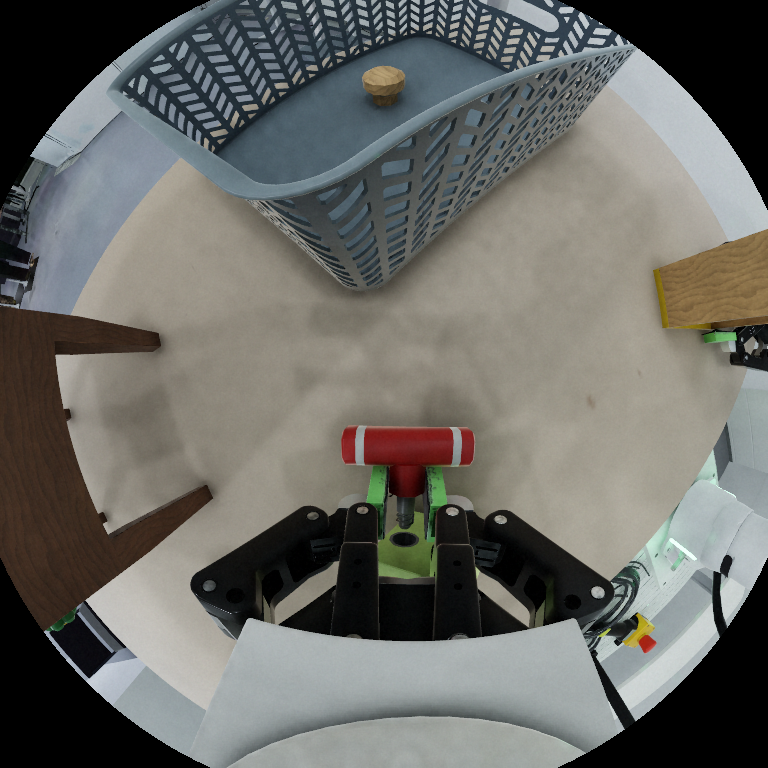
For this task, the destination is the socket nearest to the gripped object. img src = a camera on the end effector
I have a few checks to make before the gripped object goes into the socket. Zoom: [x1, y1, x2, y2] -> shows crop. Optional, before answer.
[340, 480, 440, 580]
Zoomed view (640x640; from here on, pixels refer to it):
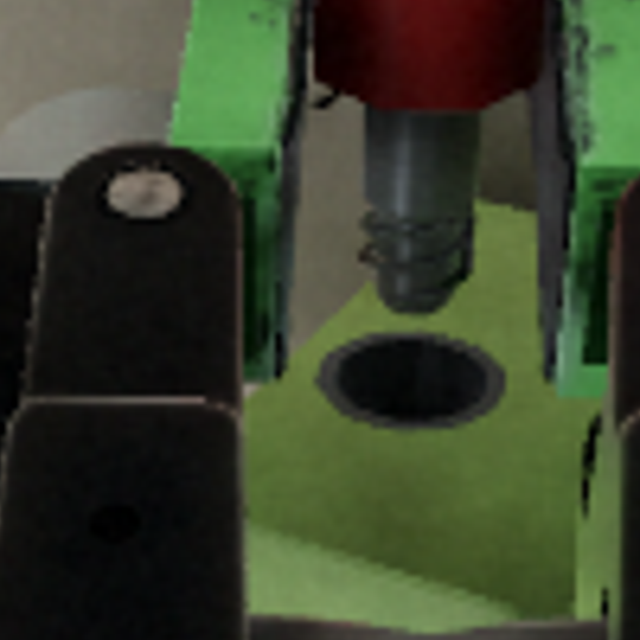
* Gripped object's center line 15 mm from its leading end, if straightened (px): [423, 151]
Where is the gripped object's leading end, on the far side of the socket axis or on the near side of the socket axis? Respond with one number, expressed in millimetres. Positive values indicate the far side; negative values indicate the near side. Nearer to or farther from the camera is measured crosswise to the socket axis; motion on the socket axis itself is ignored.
-2
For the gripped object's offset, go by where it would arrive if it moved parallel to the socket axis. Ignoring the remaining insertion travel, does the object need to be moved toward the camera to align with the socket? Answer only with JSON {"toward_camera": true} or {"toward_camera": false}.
{"toward_camera": false}
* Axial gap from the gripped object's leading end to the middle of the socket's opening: 9 mm
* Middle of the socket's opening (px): [411, 378]
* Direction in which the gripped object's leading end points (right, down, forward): [-0.01, 1.00, 0.06]
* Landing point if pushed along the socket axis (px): [409, 389]
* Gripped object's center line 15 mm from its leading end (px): [421, 152]
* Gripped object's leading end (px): [414, 303]
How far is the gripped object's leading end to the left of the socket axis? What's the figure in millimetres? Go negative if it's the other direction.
0
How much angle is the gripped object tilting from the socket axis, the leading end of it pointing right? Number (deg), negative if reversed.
1
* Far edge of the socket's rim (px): [414, 339]
